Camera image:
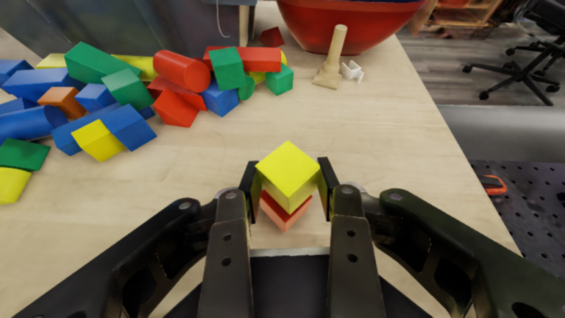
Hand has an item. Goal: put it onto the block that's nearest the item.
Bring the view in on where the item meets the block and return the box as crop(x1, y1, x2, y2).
crop(240, 150, 350, 260)
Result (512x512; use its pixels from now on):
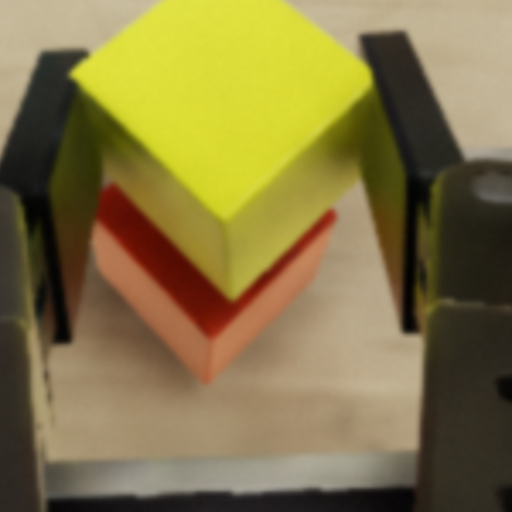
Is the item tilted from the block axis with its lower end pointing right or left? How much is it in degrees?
5.0 degrees right
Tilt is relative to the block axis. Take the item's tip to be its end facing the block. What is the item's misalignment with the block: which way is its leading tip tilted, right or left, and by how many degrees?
Right, 5.0 degrees
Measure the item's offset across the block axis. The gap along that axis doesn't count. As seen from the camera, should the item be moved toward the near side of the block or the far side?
near
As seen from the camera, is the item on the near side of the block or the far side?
far
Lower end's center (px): (230, 173)
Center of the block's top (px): (211, 208)
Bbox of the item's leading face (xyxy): [100, 61, 365, 304]
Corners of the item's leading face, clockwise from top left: (100, 169), (230, 61), (365, 176), (232, 304)
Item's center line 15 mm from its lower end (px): (227, 126)
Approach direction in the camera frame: [-0.02, 0.56, 0.83]
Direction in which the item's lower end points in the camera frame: [0.07, 0.56, 0.83]
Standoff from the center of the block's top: 8.1 mm
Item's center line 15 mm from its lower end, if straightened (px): (236, 126)
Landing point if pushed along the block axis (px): (228, 194)
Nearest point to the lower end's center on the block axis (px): (213, 187)
